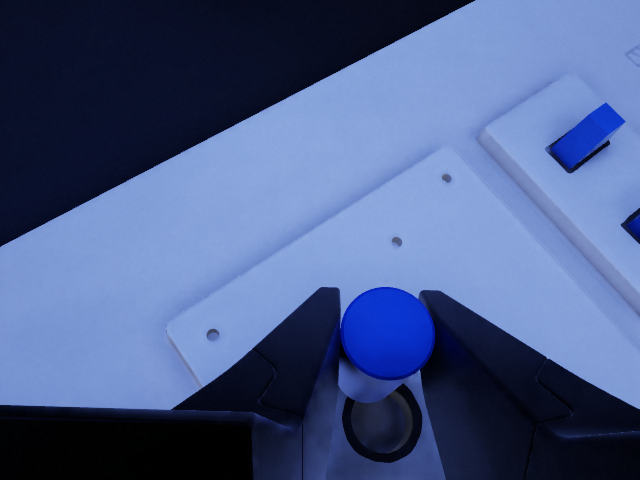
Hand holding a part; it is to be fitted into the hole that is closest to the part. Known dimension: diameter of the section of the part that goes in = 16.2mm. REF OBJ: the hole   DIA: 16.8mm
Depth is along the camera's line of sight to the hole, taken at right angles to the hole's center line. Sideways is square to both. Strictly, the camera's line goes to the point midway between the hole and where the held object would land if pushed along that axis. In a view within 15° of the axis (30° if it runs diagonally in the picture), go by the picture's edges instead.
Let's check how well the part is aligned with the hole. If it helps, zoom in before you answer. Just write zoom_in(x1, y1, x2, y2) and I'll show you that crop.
zoom_in(280, 220, 540, 480)
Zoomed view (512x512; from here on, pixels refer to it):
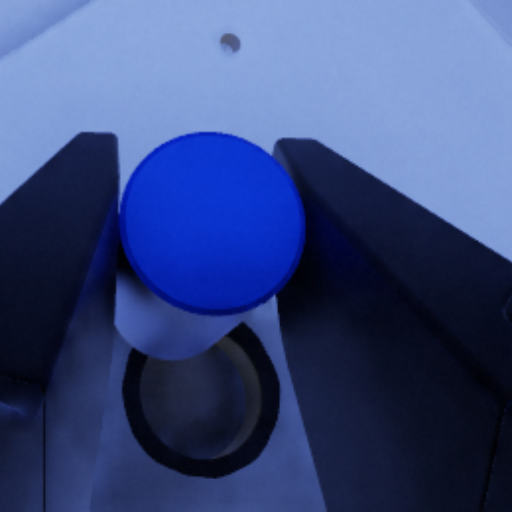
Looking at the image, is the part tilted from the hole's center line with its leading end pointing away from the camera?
yes
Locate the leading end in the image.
(169, 296)
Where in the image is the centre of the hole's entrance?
(201, 391)
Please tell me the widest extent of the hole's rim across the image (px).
134
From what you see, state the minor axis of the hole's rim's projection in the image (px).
121
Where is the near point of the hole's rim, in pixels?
(148, 423)
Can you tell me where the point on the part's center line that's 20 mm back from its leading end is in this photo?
(182, 272)
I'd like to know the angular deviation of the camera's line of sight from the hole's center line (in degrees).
15.8
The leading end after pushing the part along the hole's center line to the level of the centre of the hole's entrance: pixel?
(153, 309)
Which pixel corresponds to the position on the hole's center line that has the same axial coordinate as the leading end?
(222, 383)
